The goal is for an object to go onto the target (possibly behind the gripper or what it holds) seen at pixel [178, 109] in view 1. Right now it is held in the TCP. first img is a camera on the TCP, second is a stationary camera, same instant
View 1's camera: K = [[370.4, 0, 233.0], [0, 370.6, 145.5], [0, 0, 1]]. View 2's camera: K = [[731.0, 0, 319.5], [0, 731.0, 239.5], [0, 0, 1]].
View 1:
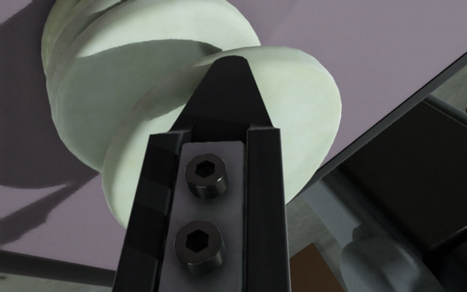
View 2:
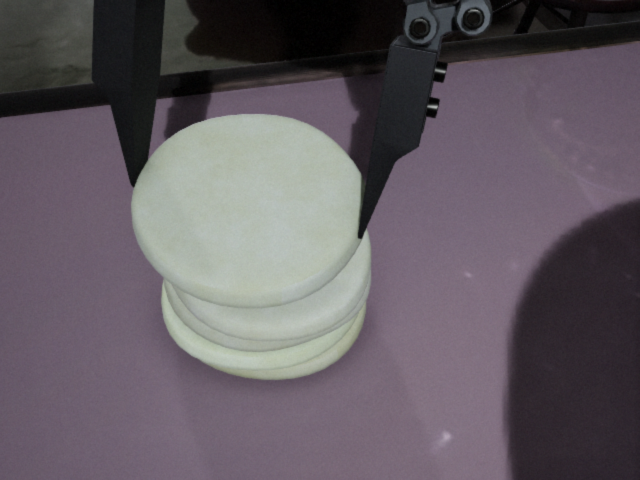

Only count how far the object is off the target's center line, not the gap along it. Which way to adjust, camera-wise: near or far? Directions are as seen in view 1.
Near.
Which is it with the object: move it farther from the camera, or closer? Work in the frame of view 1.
Move it closer to the camera, 4.6 mm.
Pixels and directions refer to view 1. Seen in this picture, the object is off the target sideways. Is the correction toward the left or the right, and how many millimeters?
Toward the left, 7.4 mm
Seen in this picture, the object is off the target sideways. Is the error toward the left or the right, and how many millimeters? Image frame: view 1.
Toward the right, 7.4 mm
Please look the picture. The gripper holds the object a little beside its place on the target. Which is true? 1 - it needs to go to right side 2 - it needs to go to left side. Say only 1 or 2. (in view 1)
2
